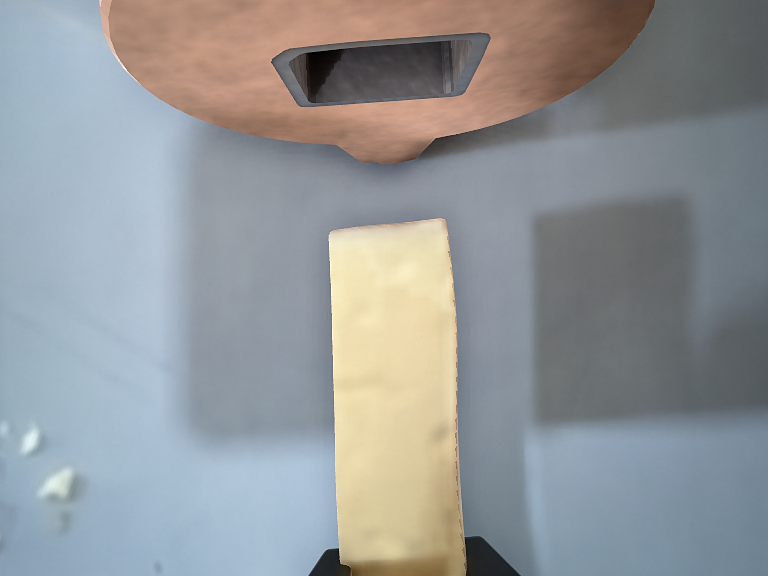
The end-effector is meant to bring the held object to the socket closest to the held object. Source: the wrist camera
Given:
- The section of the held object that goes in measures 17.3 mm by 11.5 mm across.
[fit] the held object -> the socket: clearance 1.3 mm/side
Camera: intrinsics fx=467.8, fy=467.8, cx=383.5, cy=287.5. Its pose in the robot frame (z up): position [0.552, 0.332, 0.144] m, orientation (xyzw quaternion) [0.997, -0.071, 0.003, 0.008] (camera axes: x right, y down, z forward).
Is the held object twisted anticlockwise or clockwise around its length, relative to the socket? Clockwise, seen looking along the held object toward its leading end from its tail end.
Anticlockwise
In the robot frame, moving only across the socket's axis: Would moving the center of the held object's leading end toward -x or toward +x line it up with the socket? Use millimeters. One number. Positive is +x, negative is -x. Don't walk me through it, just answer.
-0.4
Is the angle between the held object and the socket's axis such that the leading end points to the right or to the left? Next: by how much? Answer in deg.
Left, 1°
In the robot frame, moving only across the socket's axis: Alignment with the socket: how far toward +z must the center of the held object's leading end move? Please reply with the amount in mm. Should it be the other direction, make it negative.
10.1
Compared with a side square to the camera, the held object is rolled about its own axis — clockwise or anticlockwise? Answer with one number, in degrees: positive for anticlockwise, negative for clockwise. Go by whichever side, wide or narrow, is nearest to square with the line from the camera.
8
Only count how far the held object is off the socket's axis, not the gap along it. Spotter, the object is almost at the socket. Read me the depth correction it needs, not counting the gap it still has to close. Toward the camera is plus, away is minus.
+10.1 mm
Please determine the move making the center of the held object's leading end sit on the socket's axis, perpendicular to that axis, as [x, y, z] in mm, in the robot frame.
[-0.4, 0.0, 10.1]
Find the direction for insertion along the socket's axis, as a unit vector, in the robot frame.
[0.08, 1.00, 0.00]
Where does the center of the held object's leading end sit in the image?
(390, 223)
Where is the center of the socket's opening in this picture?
(380, 75)
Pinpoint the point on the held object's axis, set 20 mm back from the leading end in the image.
(400, 365)
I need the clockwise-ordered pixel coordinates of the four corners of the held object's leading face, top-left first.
(324, 223), (445, 212), (448, 222), (346, 232)
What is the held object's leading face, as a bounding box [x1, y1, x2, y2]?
[324, 212, 448, 232]
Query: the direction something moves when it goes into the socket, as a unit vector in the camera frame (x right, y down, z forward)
[-0.06, -1.00, -0.02]
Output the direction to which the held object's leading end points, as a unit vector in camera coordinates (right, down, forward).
[-0.07, -1.00, -0.01]
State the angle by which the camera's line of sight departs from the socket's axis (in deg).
67°
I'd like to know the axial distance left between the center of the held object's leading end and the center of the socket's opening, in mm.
16.2 mm
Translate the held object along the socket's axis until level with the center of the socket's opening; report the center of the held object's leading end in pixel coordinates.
(383, 106)
